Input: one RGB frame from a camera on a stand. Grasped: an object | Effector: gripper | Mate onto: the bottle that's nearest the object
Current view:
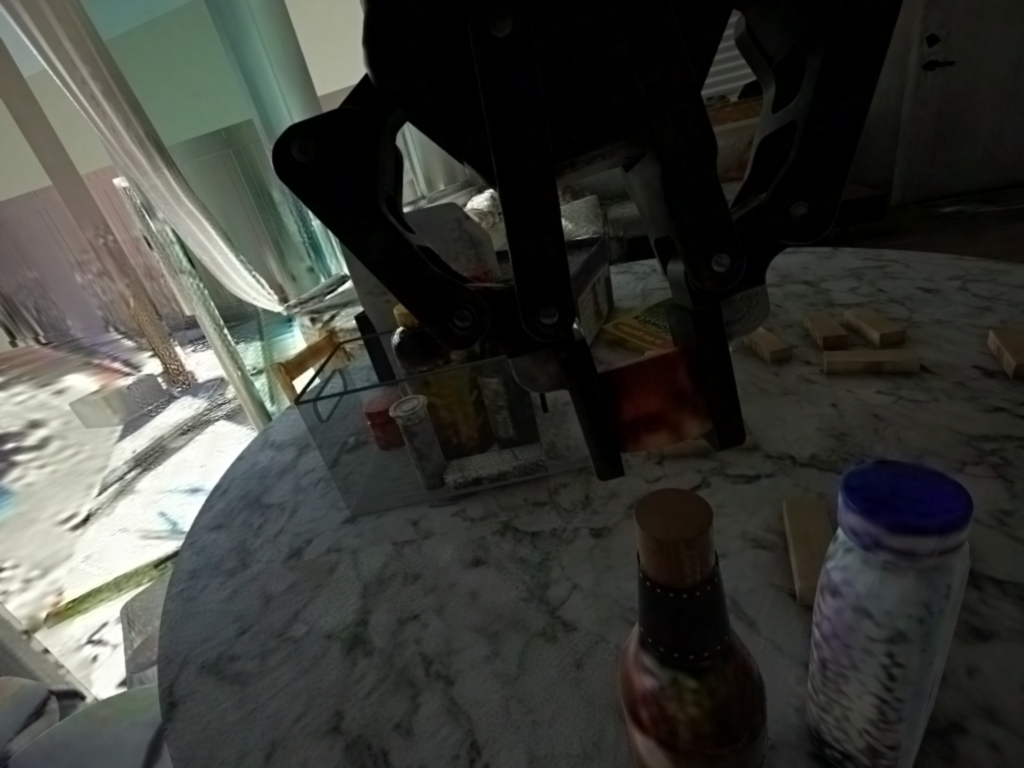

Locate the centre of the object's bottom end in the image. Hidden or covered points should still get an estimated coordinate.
(662, 436)
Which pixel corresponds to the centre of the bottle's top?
(672, 512)
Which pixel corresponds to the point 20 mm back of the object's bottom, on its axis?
(639, 361)
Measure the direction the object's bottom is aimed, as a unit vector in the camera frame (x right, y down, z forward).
[0.30, 0.95, 0.02]
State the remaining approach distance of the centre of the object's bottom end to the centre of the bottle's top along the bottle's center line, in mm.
26.0 mm
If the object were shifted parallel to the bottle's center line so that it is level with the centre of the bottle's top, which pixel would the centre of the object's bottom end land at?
(670, 512)
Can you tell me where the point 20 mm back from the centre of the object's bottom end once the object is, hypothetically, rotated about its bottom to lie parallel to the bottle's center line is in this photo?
(655, 366)
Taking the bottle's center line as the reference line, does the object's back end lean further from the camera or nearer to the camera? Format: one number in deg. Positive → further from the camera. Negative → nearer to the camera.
23
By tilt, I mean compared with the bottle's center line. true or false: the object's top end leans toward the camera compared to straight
false
